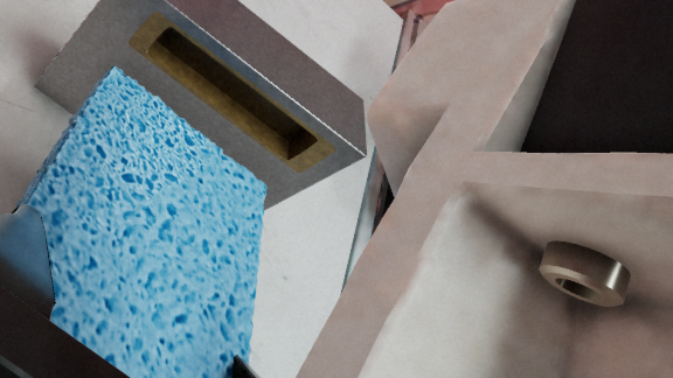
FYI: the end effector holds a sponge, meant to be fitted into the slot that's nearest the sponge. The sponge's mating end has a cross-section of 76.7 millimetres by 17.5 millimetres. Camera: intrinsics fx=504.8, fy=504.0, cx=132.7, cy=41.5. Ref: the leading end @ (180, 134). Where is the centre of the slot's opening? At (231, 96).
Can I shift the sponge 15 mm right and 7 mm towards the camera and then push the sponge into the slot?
No. Tilt the sponge's rear end 5.6 degrees away from the camera, pivoting on its leading end. Then make that move, and slide it straight in.
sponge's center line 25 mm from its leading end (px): (165, 180)
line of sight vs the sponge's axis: 41.1 degrees
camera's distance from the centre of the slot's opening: 21.1 cm
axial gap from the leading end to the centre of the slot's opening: 23 mm
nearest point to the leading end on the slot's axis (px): (221, 135)
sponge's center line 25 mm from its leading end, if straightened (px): (163, 184)
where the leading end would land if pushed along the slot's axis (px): (193, 96)
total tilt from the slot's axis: 5.6 degrees
